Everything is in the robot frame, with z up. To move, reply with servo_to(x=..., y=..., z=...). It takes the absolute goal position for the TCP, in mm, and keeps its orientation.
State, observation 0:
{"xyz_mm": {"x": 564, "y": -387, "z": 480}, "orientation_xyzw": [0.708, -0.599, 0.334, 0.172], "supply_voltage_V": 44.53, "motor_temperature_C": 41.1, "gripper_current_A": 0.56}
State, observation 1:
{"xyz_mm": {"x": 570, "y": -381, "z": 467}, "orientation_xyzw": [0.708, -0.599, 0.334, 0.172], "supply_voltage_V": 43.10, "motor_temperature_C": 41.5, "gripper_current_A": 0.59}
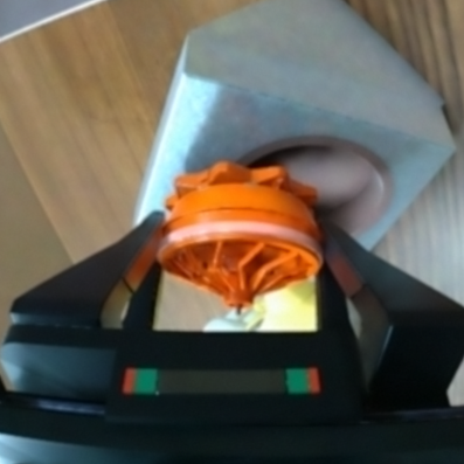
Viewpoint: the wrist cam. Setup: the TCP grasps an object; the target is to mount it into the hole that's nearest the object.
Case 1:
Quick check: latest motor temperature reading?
41.5 C
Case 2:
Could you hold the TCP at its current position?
servo_to(x=570, y=-381, z=467)
